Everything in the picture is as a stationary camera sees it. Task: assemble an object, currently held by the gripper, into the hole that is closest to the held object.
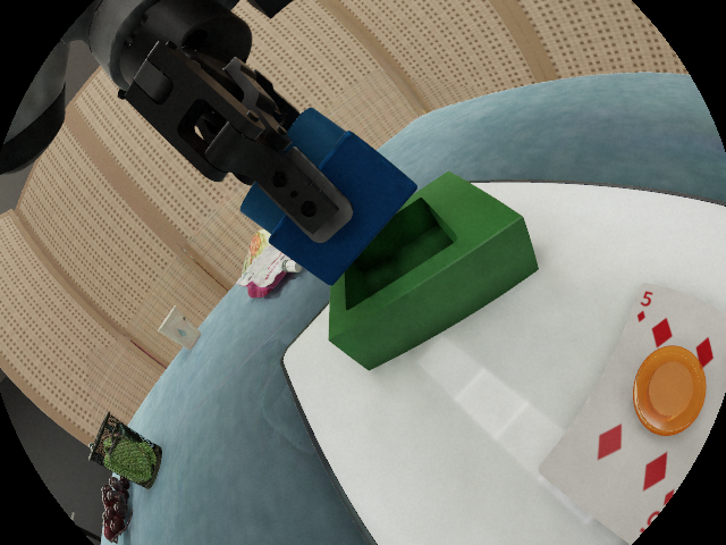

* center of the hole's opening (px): (389, 245)
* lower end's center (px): (371, 222)
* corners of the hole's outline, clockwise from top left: (343, 250), (421, 196), (459, 238), (345, 311)
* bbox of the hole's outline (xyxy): [343, 196, 459, 311]
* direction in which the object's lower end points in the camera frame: [0.78, 0.57, 0.27]
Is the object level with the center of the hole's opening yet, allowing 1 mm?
no
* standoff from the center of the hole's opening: 18 mm
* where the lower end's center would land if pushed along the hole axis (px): (389, 245)
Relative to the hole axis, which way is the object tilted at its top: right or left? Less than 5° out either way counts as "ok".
left
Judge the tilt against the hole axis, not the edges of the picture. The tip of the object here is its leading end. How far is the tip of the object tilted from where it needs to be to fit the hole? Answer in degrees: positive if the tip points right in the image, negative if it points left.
+13°
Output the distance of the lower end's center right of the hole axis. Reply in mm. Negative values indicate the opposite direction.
0
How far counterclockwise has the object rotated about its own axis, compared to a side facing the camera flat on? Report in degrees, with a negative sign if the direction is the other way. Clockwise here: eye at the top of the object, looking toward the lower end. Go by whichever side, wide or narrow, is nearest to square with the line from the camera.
-12
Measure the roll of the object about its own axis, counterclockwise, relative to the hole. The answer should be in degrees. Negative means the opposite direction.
0
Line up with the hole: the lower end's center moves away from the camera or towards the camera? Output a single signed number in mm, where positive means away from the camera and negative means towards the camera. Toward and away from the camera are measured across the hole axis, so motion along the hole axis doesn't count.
0
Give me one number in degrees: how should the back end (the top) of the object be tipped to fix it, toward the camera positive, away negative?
+10°
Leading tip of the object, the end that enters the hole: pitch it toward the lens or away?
Away
